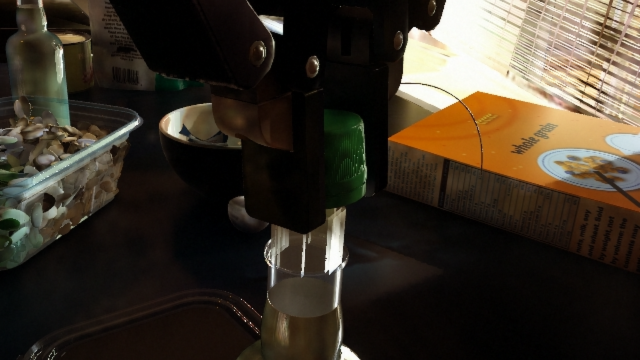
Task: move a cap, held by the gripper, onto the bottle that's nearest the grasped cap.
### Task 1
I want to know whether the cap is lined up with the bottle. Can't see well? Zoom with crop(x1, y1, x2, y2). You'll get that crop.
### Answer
crop(230, 90, 430, 290)
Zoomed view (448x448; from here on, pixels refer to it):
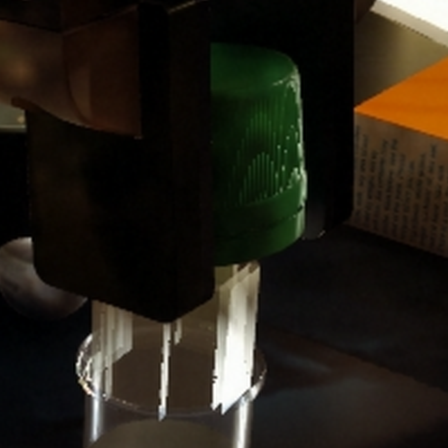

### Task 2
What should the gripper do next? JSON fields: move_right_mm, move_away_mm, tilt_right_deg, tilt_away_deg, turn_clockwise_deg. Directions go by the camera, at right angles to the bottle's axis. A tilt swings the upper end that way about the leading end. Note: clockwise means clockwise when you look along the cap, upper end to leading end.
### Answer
{"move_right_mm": -3.2, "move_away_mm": -1.1, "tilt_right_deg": 7, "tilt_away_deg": -3, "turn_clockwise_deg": 0}
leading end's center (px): [204, 230]
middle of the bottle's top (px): [176, 257]
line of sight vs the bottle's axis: 65 deg
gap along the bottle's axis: 0.0035 m
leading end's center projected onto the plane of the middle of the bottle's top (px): [203, 255]
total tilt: 7 deg
